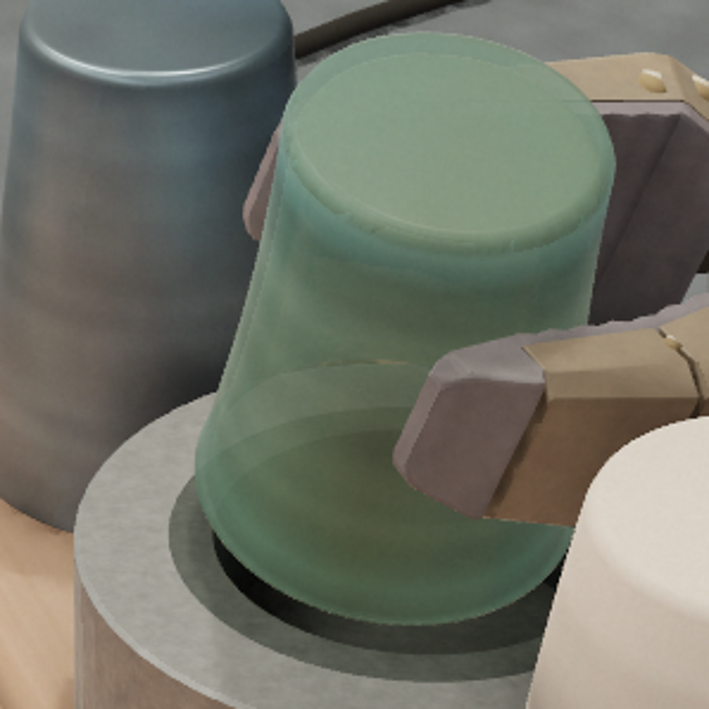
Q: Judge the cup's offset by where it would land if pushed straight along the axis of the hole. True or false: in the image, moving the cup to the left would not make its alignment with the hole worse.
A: False
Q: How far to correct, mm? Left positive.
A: -6.0 mm
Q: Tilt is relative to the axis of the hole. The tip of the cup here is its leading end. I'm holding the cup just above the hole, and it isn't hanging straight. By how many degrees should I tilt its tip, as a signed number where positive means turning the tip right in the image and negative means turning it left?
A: 6°
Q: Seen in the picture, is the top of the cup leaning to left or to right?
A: right
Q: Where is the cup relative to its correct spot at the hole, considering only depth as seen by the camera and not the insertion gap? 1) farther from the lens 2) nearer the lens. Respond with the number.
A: 1
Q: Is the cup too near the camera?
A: No
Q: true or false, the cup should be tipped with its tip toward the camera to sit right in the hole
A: true
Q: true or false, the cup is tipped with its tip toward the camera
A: false
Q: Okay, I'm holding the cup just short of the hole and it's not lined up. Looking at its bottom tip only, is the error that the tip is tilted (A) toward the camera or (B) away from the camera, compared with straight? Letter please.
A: B
